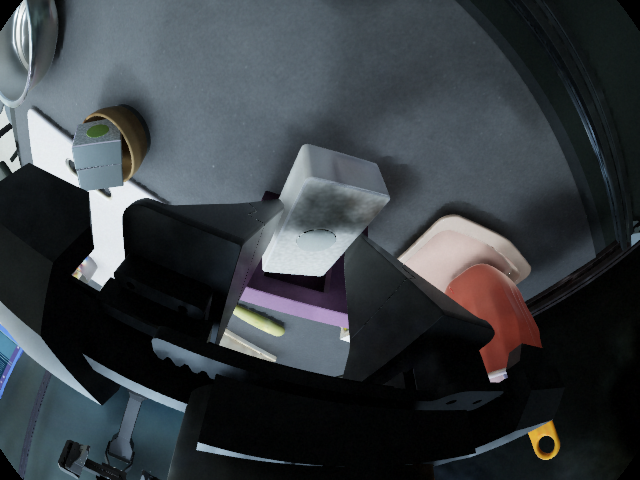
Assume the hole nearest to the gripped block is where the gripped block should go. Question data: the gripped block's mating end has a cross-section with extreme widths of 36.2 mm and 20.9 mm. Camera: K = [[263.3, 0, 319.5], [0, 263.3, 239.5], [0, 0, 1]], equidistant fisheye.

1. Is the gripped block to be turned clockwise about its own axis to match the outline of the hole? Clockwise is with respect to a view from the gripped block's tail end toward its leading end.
yes
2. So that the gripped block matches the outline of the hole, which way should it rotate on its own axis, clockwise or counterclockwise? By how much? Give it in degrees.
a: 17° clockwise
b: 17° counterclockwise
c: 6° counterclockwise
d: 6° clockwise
a
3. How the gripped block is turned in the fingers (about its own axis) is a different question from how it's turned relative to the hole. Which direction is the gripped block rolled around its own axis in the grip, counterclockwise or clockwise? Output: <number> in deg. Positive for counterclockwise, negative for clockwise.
17
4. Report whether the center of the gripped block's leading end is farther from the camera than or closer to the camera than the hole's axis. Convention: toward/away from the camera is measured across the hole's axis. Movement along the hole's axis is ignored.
closer
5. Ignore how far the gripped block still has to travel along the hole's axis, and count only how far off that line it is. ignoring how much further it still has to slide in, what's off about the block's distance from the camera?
it's too close
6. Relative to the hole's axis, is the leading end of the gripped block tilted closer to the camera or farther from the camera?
farther
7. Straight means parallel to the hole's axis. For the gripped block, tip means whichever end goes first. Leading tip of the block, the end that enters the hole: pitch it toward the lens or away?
Toward the lens
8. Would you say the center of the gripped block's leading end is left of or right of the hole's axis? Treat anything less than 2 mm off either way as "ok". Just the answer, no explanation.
left
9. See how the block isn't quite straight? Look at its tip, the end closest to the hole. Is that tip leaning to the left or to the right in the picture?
Left
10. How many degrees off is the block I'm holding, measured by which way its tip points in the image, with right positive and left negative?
-7°
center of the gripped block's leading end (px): (291, 258)
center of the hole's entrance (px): (299, 267)
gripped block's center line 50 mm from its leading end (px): (326, 202)
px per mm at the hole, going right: 1.6
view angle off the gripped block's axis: 35°
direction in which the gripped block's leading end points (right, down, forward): [-0.39, 0.55, 0.74]
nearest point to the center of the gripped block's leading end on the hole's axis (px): (304, 256)
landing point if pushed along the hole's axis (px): (287, 270)
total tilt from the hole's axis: 8°
